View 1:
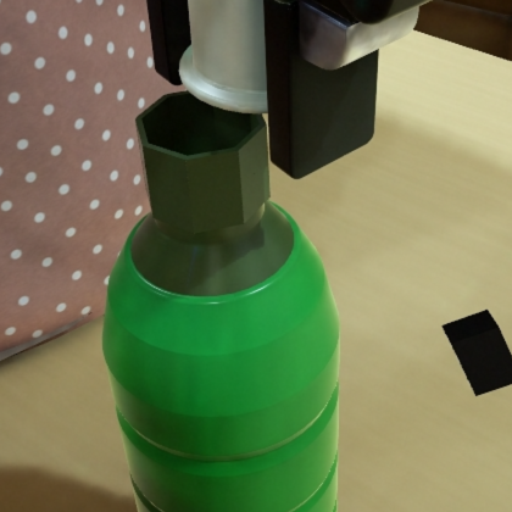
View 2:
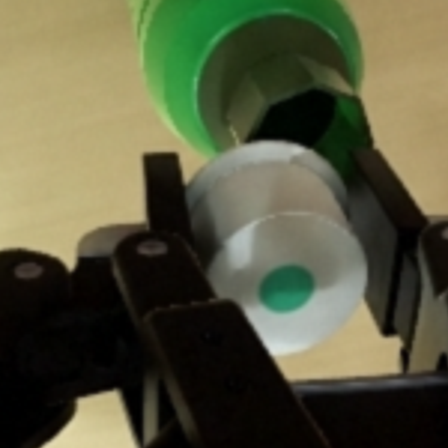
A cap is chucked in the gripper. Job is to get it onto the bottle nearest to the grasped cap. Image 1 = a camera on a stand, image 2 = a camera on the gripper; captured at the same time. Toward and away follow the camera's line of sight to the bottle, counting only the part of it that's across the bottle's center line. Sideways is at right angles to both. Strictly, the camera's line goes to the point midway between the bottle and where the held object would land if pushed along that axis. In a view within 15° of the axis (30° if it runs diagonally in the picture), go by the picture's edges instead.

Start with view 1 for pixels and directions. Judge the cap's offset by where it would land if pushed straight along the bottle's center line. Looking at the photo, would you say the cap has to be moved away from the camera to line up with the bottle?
Yes

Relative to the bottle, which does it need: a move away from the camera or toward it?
away

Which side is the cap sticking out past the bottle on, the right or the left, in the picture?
right

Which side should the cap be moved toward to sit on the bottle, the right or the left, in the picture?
left

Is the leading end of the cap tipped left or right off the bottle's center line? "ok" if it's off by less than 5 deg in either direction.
ok

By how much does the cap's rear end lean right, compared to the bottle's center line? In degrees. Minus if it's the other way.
1
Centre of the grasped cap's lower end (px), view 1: (267, 68)
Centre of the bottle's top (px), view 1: (201, 121)
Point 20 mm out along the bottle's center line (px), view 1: (192, 37)
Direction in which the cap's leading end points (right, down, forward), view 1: [0.04, 0.75, 0.66]
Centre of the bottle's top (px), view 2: (309, 147)
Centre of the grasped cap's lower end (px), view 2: (261, 223)
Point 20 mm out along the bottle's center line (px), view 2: (335, 189)
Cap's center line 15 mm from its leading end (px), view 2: (277, 263)
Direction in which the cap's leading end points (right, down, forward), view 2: [-0.06, -0.38, 0.92]
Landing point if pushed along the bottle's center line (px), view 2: (247, 190)
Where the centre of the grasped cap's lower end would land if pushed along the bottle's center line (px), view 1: (270, 130)

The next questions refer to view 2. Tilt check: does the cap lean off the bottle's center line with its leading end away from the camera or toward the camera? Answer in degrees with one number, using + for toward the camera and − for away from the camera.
1

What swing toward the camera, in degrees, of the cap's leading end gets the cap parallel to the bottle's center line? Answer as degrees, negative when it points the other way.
-1
